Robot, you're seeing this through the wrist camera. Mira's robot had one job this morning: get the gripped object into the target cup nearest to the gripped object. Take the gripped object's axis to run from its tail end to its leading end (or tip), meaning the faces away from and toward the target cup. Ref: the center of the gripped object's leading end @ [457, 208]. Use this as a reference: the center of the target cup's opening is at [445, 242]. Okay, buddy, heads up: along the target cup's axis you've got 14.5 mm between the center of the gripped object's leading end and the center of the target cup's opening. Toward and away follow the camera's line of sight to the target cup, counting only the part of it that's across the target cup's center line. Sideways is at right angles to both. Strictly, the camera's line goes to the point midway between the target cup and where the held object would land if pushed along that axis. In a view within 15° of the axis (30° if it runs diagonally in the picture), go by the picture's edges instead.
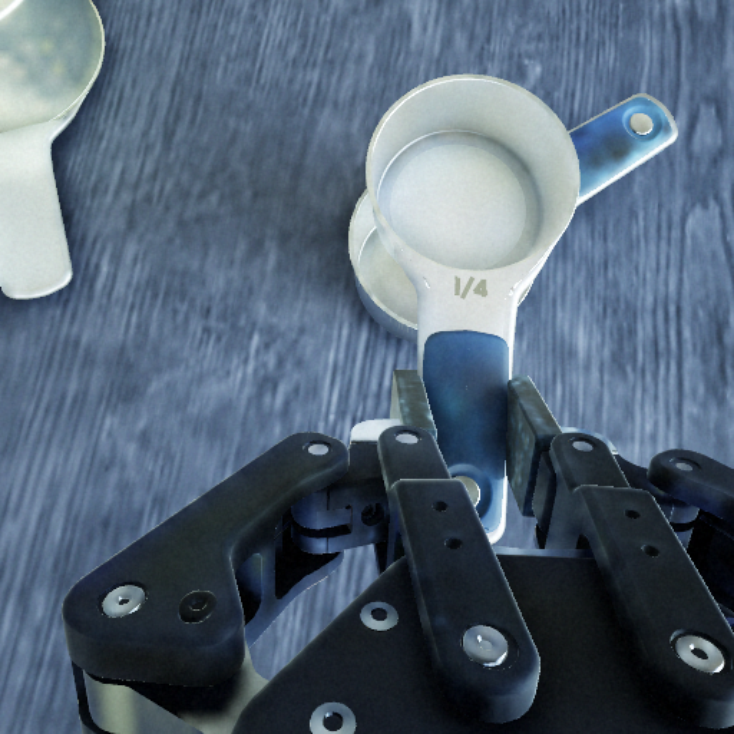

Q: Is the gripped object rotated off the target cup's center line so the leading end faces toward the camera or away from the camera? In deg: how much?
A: Away, 5°
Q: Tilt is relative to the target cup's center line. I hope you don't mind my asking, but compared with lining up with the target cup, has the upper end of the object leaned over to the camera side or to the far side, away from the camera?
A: Camera side
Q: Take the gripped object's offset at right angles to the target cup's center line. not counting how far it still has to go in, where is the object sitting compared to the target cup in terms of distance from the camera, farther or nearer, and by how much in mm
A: farther, 5.0 mm
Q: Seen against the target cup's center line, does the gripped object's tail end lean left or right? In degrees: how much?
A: Left, 1°
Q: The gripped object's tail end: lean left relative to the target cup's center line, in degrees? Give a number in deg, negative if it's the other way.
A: 1
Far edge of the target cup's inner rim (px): [481, 169]
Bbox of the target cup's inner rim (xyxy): [354, 160, 534, 330]
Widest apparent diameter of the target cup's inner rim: 184 px
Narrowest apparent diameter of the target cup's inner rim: 167 px
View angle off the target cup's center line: 28°
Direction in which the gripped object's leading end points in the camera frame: [-0.03, 0.16, 0.99]
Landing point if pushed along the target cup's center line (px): [447, 228]
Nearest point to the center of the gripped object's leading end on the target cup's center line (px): [454, 222]
